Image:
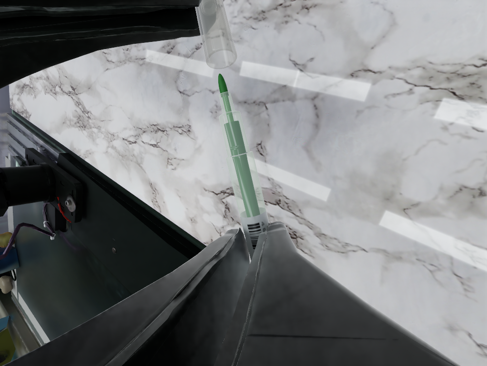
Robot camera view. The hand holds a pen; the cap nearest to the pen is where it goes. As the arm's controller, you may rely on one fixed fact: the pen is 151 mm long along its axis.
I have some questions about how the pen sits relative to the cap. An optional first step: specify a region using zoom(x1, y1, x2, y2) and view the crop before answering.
zoom(160, 30, 290, 160)
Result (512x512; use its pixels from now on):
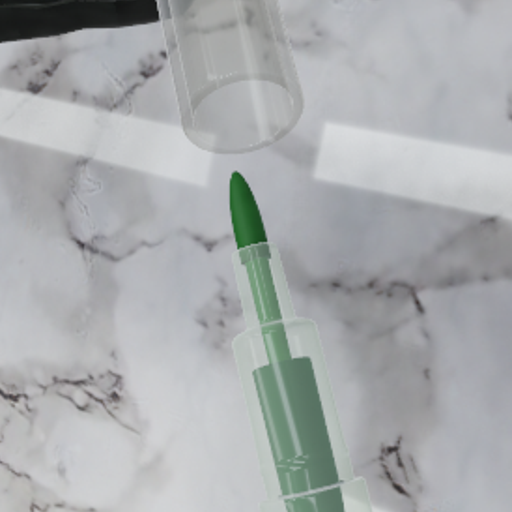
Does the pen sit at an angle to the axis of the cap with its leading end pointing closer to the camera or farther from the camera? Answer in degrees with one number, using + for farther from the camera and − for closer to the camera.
-17
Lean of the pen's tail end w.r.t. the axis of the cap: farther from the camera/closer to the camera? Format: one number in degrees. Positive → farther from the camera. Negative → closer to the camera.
17
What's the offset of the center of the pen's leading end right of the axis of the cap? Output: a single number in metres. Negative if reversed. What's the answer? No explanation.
-0.0018
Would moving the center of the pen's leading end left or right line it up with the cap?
right
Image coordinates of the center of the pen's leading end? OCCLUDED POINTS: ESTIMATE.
[234, 170]
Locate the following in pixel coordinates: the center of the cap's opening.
[243, 116]
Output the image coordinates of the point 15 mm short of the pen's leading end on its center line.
[278, 352]
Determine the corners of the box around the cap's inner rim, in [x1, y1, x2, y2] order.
[193, 80, 293, 147]
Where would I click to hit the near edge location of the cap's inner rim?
[236, 82]
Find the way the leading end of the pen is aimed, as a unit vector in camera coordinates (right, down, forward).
[-0.23, -0.96, -0.18]
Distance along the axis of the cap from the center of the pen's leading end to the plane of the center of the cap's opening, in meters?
0.0046 m
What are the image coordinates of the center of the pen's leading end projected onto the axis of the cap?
[255, 166]
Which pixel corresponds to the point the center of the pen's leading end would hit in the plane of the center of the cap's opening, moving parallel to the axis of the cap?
[223, 120]
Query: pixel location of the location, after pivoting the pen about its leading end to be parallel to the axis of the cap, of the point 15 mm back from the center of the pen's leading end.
[274, 340]
